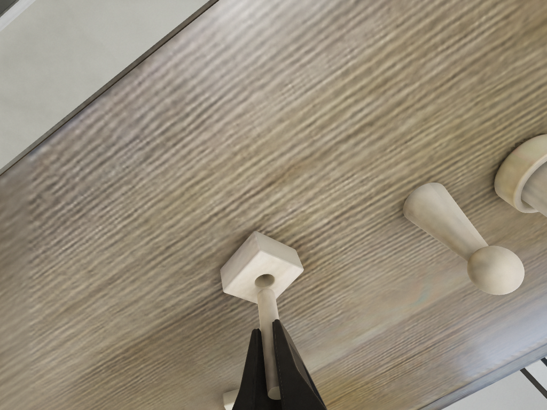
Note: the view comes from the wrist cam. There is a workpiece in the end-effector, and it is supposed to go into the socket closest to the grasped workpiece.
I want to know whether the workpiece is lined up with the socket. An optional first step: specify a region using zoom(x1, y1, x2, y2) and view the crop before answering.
zoom(210, 260, 310, 360)
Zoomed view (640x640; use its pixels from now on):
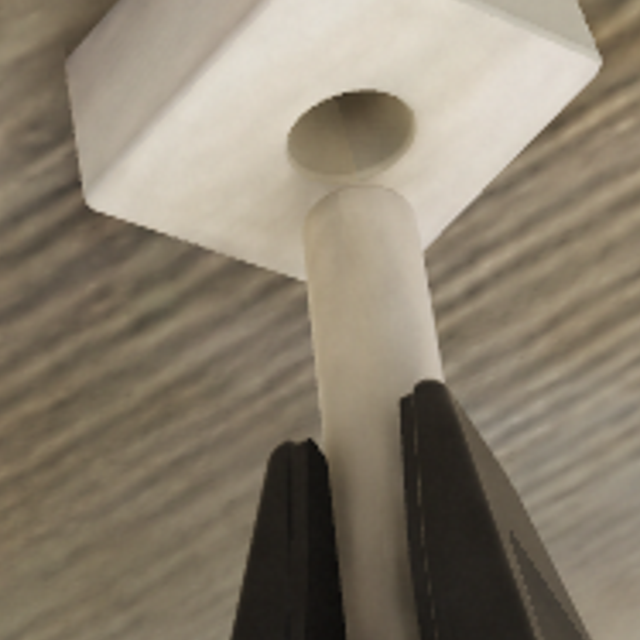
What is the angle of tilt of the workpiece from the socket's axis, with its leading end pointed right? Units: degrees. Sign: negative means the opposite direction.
5
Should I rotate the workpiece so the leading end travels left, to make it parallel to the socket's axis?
yes
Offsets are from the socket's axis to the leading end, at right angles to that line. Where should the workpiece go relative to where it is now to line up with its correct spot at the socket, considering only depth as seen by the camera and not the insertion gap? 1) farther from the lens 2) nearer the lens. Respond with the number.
2
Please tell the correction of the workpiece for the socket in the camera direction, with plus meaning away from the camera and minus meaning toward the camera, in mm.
-5.1 mm
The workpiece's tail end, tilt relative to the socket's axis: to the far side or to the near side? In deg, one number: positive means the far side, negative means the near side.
-5
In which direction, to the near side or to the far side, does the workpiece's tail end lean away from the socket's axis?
near side
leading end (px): (358, 222)
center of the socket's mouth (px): (351, 140)
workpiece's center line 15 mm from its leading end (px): (382, 380)
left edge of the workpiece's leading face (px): (301, 235)
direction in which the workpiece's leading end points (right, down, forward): [-0.13, -0.52, 0.84]
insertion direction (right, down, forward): [-0.23, -0.57, 0.79]
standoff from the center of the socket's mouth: 3.5 mm
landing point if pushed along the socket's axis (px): (349, 187)
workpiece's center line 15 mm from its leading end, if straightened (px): (402, 386)
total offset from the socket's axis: 5.3 mm
